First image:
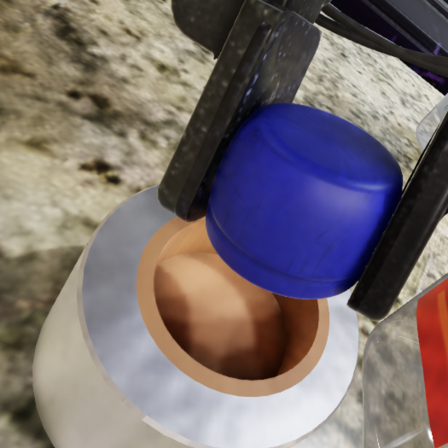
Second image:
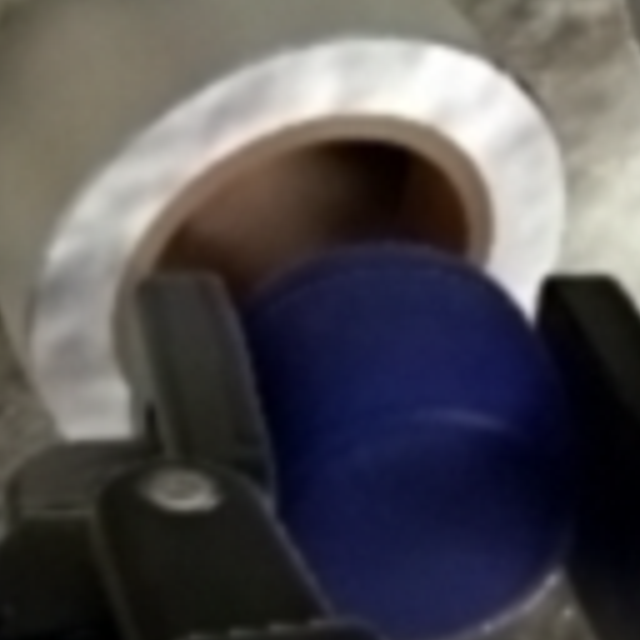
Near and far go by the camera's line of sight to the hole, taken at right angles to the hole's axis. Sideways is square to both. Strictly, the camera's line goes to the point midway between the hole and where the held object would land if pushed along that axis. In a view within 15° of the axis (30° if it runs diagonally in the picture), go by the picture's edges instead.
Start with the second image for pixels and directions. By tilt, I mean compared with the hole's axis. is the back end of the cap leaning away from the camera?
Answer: no
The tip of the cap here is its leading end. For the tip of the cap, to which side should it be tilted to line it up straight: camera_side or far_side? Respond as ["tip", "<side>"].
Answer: ["tip", "camera_side"]
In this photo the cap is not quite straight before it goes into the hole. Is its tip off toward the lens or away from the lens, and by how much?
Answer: Away from the lens, 11°
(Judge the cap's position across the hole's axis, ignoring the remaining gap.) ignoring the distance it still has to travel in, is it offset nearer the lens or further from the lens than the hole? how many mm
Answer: nearer the lens, 2.0 mm
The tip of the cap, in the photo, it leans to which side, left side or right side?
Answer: right
